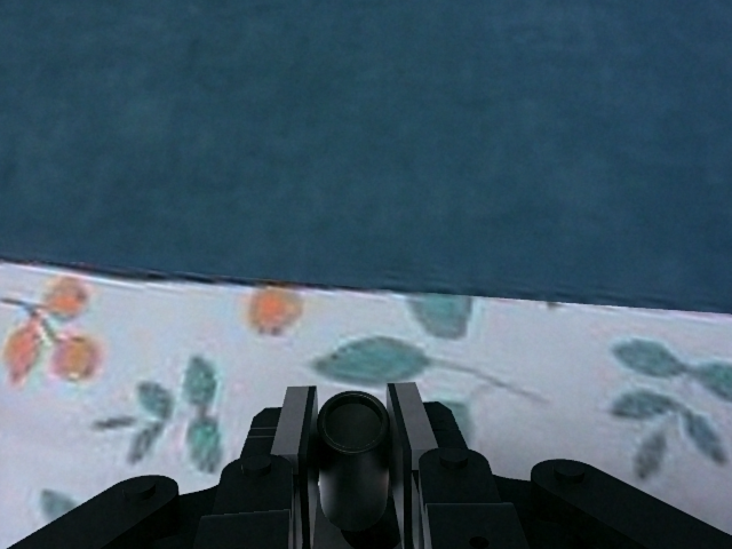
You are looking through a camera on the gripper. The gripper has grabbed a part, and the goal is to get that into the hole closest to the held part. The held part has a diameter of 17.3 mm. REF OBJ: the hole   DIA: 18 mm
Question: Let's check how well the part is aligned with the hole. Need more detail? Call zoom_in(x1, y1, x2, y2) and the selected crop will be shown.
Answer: zoom_in(270, 319, 500, 549)
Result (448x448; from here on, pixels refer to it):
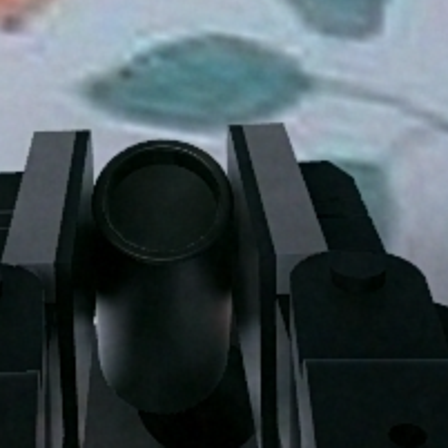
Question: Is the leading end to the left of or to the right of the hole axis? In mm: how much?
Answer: left, 5.3 mm
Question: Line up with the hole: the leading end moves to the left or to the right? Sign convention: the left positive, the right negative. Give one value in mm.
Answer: -5.3
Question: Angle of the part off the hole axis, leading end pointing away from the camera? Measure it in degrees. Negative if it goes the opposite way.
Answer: 8.4
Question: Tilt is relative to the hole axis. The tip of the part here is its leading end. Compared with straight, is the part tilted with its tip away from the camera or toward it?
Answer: It's tilted with its tip away from the camera.
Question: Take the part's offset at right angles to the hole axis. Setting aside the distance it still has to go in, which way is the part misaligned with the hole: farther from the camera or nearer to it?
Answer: Farther
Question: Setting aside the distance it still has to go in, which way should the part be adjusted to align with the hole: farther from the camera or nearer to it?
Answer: Nearer
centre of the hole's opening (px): (201, 394)
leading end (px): (163, 350)
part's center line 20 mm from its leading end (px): (163, 279)
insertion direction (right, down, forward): [-0.02, 0.78, 0.62]
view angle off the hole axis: 31.0 degrees
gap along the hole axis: 8.2 mm
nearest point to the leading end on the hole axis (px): (203, 361)
